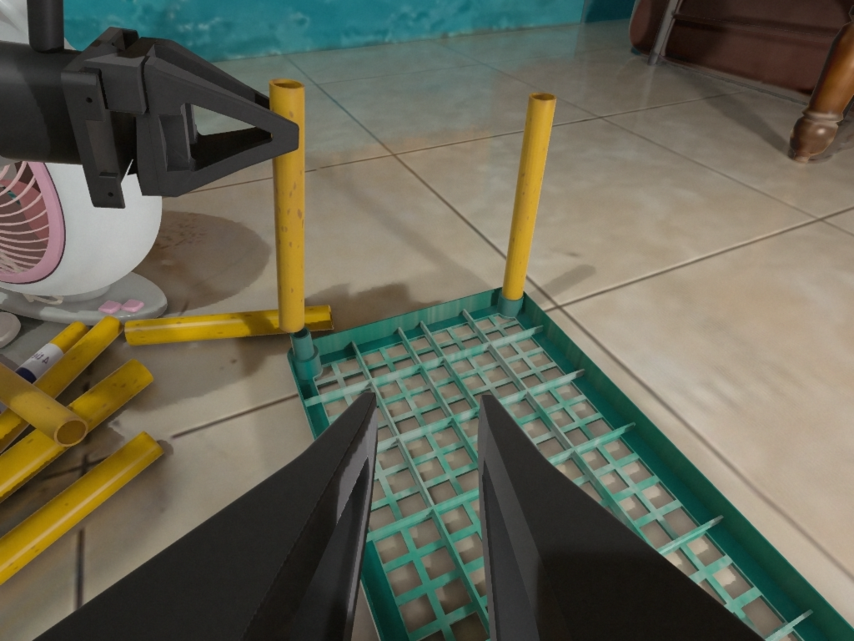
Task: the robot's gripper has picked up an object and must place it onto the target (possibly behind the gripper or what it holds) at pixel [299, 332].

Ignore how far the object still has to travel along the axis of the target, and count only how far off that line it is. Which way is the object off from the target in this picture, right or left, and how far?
Left, 4.8 mm
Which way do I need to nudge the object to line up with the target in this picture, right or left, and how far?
Right, 4.8 mm
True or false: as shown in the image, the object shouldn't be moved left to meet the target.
True
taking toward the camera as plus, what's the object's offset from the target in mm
-6.3 mm
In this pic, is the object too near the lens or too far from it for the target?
Too far
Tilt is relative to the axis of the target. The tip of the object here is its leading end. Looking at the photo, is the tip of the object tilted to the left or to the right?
To the left.
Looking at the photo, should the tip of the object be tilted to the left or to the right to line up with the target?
To the right.
